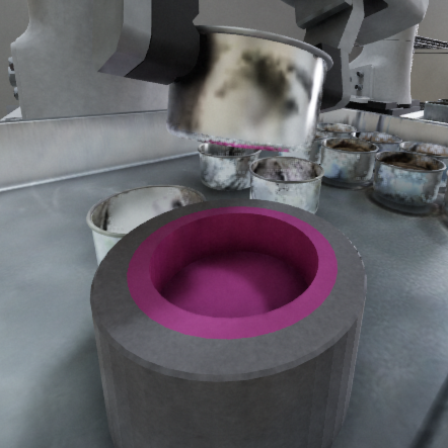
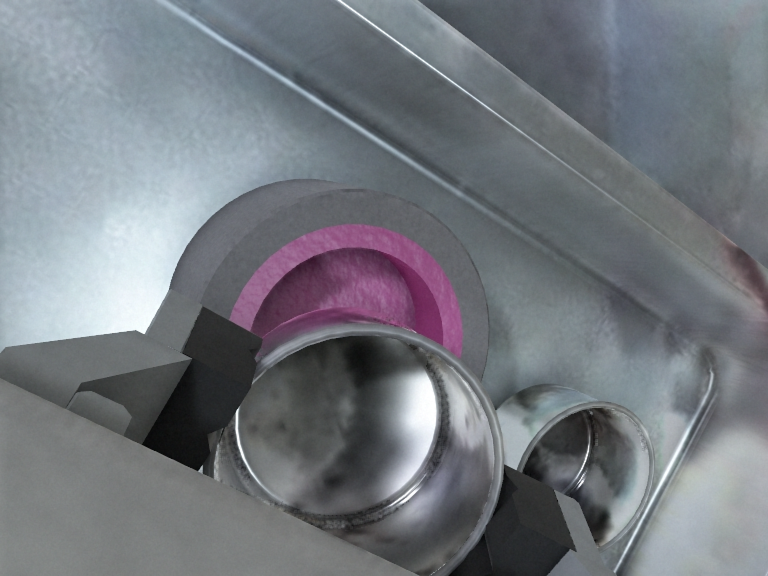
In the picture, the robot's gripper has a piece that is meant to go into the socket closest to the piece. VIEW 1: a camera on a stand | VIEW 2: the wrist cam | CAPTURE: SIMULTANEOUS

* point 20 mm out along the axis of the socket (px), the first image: (238, 180)
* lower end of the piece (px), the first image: (241, 142)
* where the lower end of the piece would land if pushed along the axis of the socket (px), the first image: (240, 228)
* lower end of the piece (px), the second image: (339, 418)

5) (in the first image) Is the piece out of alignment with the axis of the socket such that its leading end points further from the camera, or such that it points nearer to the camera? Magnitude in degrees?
11° nearer

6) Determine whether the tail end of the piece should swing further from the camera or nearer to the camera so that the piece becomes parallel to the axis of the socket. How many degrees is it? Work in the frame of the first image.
11° nearer
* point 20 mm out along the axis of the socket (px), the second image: (386, 378)

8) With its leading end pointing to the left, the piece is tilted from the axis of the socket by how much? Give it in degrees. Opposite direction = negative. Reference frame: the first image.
6

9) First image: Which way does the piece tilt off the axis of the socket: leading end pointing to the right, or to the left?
left

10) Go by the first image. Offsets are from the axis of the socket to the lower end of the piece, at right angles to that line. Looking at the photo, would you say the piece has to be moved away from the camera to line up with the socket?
No

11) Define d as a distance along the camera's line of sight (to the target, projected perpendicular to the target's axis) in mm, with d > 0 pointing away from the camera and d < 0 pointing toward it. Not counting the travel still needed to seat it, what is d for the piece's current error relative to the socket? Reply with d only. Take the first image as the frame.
11.7
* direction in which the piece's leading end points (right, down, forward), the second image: [-0.17, -0.17, 0.97]
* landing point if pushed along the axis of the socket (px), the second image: (297, 374)
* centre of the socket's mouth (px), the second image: (349, 350)
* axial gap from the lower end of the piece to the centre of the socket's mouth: 0.0264 m
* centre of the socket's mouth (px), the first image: (237, 251)

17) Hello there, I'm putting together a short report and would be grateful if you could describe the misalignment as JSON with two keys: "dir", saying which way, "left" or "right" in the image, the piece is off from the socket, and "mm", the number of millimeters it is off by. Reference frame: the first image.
{"dir": "right", "mm": 0.7}

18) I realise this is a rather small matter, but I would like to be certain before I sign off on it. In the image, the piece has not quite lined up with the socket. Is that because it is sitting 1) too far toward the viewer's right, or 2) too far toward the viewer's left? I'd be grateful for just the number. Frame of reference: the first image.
1
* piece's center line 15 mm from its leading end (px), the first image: (248, 87)

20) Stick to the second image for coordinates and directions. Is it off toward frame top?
No

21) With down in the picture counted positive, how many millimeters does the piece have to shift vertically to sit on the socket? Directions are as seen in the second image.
-3.8 mm

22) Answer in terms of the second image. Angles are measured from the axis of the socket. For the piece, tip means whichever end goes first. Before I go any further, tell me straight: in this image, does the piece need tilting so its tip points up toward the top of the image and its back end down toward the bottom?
Yes

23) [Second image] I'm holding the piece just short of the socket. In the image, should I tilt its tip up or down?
Up
